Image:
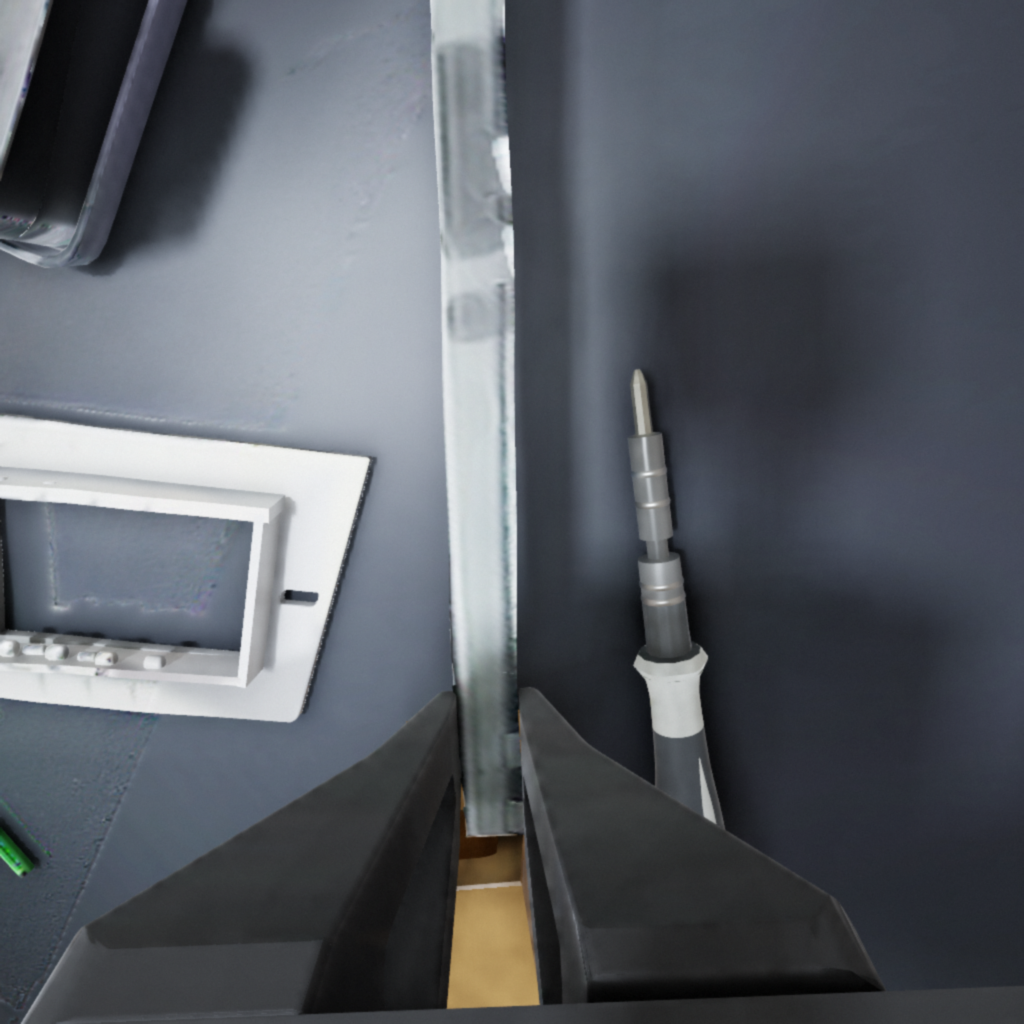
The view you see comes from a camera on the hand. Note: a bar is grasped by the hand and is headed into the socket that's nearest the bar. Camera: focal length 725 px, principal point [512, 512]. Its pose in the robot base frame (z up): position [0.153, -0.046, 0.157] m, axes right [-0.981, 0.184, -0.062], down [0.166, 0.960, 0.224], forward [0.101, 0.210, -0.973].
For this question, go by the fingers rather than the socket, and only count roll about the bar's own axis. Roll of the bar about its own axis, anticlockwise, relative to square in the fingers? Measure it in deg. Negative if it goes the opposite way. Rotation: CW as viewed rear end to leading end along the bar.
1.6
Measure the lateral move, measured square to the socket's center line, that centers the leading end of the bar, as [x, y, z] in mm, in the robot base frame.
[5.7, -0.3, 0.6]
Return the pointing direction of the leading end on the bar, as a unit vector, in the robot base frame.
[0.15, 0.99, 0.07]
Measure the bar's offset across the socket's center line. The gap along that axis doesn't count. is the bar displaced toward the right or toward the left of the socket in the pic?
toward the right
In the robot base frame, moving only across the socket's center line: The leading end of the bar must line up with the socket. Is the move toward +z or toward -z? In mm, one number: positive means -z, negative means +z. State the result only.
-0.6
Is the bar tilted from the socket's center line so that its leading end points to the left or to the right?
left
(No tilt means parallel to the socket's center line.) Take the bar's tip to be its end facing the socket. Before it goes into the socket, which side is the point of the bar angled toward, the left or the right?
It's angled toward the left.
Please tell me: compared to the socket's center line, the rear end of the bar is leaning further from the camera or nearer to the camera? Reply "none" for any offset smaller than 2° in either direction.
further
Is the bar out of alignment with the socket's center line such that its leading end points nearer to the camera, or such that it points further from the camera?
nearer
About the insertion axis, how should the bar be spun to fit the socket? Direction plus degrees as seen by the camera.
CW 5.6°
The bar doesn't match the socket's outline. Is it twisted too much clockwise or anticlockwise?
anticlockwise
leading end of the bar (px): [494, 819]
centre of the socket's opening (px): [464, 833]
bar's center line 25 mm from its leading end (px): [489, 686]
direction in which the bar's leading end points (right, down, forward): [0.03, 0.99, 0.15]
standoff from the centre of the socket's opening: 1.8 mm
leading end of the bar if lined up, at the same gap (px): [463, 824]
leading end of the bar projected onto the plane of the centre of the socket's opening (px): [496, 828]
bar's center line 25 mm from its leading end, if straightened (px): [473, 692]
